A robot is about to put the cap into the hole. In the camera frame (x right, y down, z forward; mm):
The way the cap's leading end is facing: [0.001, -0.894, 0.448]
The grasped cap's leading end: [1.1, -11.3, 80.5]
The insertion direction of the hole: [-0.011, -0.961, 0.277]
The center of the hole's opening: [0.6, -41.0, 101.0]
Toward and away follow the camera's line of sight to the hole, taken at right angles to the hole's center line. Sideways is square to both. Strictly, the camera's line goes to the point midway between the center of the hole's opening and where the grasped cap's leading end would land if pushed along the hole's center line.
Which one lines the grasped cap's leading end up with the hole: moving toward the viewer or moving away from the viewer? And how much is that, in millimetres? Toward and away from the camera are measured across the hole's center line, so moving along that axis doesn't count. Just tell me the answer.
11.5 mm away
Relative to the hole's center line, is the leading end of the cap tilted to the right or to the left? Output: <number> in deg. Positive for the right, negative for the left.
0
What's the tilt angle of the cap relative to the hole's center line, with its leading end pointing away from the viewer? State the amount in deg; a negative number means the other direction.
11
